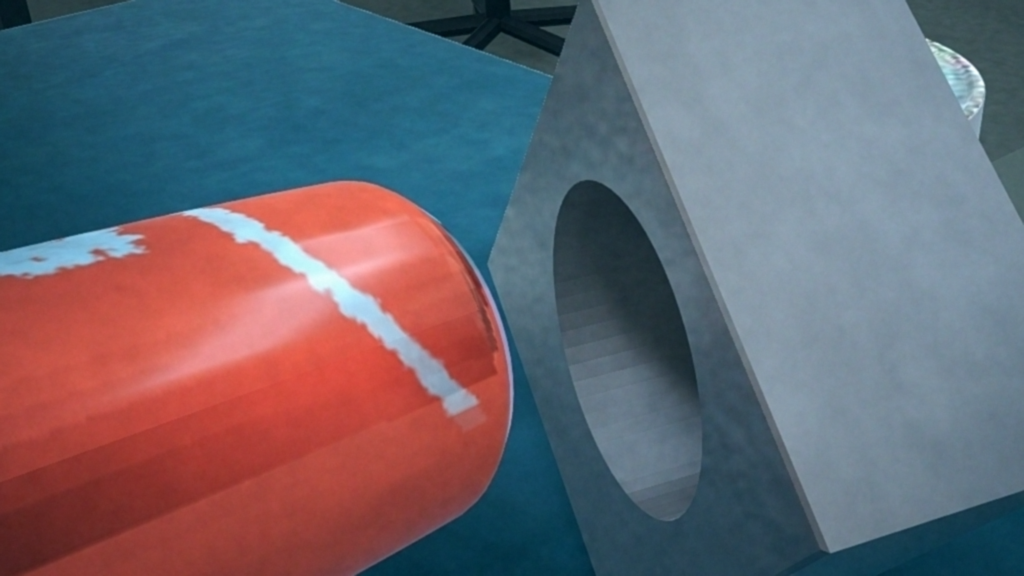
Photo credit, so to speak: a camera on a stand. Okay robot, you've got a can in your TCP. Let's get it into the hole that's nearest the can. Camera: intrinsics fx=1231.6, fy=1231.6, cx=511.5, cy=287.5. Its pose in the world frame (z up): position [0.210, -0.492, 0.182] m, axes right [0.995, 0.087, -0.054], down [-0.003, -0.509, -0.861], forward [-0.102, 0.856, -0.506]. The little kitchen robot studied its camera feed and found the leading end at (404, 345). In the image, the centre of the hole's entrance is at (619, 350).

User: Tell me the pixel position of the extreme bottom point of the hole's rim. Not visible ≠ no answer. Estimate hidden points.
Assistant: (662, 520)

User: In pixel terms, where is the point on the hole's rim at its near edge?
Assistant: (687, 337)

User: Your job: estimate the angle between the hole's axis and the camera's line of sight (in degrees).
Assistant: 69.8

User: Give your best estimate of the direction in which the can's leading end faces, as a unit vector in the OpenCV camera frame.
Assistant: [0.71, -0.25, 0.66]

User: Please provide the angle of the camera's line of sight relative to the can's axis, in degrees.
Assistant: 54.1

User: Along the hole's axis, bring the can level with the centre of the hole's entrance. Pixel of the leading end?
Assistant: (606, 296)

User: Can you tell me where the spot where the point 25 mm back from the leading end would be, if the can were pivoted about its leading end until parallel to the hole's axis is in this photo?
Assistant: (245, 385)

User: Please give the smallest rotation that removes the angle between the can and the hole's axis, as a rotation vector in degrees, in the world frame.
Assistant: [4, -8, -24]

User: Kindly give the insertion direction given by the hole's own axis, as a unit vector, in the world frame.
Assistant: [0.90, 0.43, 0.00]

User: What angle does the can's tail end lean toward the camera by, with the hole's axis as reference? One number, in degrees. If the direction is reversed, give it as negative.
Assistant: +25.3

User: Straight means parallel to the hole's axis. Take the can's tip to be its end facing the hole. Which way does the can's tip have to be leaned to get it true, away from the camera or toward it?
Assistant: Toward

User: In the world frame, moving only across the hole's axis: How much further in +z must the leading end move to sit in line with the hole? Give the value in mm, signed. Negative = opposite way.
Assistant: -7.9

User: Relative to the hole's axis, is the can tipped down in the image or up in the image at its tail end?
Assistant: down
